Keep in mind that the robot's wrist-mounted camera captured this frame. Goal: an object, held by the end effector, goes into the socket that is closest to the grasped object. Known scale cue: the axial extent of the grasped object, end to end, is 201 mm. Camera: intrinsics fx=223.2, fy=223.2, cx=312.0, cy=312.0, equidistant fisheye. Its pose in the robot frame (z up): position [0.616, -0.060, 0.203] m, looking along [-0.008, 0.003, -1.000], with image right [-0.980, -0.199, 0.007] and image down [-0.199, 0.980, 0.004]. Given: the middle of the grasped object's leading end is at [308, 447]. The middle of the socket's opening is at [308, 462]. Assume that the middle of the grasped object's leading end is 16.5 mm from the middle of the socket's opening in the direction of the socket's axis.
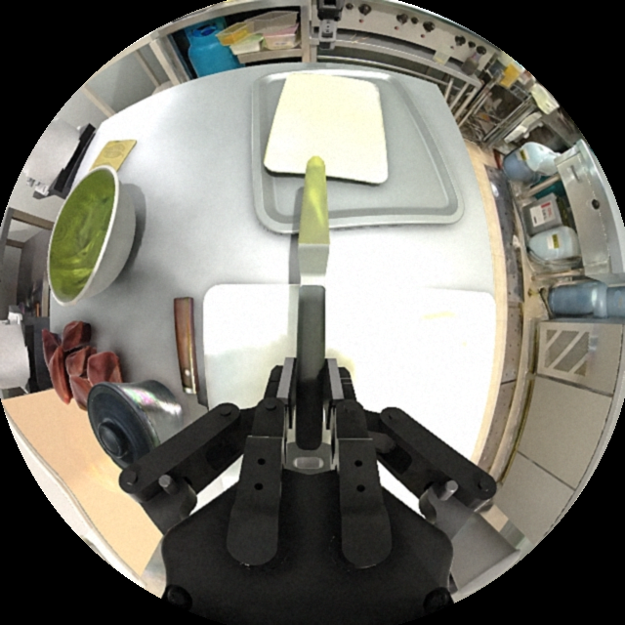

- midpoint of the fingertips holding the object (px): [310, 377]
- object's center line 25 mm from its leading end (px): [309, 415]
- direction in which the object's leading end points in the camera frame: [-0.02, 1.00, 0.01]
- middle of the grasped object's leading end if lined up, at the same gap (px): [308, 444]
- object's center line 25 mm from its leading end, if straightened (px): [309, 415]
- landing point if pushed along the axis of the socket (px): [308, 466]
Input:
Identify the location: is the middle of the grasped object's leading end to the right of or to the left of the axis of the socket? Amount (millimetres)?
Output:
0.1 mm right
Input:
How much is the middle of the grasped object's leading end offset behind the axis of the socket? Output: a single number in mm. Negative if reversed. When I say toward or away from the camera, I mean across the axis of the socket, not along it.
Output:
-4.2
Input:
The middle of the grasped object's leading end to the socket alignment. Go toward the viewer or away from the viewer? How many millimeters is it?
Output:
4.2 mm away
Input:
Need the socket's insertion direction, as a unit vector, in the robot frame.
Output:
[-0.18, 0.98, 0.00]
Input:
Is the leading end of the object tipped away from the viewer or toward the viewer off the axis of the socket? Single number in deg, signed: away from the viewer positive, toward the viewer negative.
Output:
0
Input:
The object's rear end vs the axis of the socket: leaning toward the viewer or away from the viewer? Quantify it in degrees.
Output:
0 degrees
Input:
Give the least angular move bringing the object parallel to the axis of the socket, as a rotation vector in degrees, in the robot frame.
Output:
[0, 0, 0]
